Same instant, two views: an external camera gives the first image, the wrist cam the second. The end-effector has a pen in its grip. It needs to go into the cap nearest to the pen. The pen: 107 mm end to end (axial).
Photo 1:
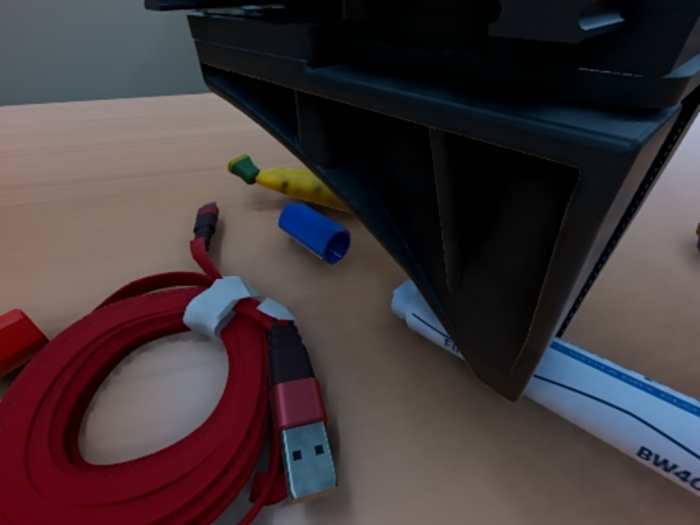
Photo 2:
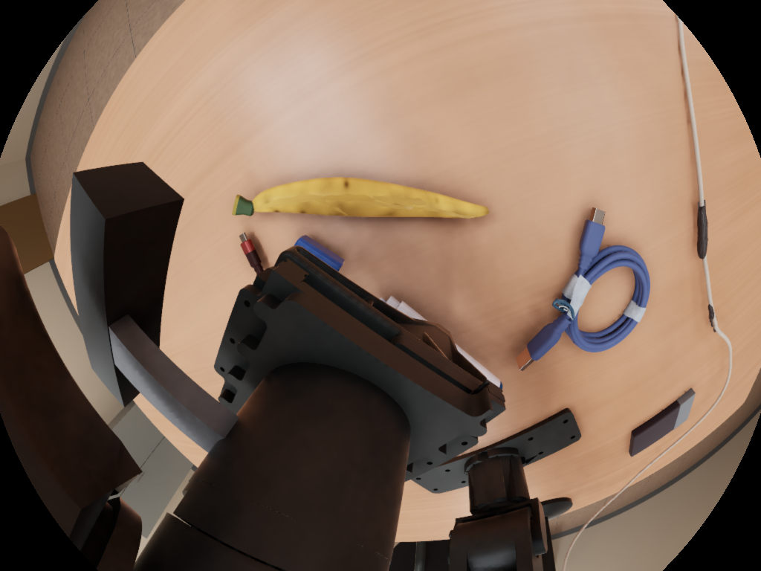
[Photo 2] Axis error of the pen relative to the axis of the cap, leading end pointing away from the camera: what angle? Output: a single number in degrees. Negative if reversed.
+8
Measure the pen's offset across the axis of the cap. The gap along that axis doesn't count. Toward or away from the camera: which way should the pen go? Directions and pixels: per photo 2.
Toward the camera
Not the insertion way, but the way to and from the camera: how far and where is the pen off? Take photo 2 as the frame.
3.2 mm too far from the camera
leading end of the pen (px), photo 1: (393, 292)
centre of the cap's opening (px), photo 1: (337, 247)
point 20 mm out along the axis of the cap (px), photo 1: (372, 269)
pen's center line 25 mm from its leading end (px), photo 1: (450, 321)
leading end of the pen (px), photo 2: (378, 298)
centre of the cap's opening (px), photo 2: (337, 271)
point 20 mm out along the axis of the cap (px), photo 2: (363, 288)
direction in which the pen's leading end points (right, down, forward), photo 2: [-0.78, -0.63, 0.04]
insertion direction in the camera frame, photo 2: [-0.83, -0.55, -0.11]
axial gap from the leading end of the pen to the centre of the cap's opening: 31.9 mm
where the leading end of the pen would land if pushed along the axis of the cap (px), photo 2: (337, 271)
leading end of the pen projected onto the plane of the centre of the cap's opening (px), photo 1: (335, 253)
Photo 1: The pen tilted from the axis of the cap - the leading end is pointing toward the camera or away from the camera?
away
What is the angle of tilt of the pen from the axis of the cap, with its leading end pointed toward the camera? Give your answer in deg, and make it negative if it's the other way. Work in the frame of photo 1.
-9
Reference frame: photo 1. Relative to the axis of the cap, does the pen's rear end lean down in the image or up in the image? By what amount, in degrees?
5 degrees up
